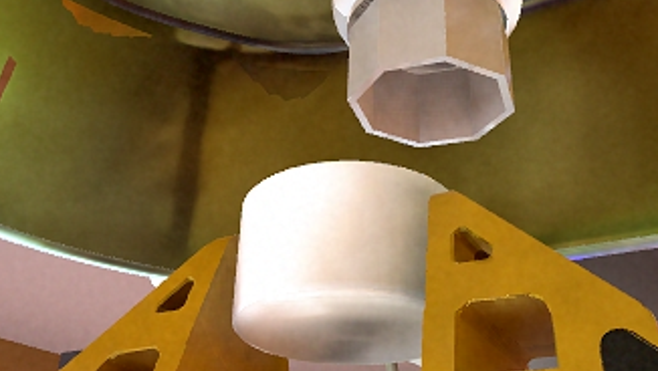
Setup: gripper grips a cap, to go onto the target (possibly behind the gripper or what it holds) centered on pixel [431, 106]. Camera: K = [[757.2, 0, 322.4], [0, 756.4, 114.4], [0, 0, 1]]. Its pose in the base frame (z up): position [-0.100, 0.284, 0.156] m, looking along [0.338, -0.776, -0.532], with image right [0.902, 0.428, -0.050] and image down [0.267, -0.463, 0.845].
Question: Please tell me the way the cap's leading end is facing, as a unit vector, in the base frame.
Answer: [-0.01, -0.03, -1.00]
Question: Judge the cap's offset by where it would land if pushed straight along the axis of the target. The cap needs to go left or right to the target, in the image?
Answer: Right
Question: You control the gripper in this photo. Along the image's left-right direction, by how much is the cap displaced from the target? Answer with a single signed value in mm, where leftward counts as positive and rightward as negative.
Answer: +13.6 mm
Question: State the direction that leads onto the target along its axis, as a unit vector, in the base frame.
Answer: [0.00, 0.00, -1.00]
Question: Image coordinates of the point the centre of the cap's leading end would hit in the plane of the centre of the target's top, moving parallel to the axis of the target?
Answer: [353, 103]
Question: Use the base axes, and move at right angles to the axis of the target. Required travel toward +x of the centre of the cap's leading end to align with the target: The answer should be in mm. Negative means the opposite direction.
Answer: 12.2
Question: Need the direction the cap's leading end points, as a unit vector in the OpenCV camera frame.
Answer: [0.02, -0.83, 0.55]
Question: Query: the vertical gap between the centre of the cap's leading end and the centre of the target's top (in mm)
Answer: 21.2
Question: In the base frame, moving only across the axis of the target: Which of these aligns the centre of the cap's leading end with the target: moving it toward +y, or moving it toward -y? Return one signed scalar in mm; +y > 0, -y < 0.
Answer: 6.0
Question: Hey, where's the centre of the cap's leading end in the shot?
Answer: [350, 213]
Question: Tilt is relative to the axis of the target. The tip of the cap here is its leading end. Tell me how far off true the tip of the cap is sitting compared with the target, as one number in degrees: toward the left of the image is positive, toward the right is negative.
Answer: 2°
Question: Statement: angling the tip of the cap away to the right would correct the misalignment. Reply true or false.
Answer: true
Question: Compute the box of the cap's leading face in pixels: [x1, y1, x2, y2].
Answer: [242, 159, 458, 255]
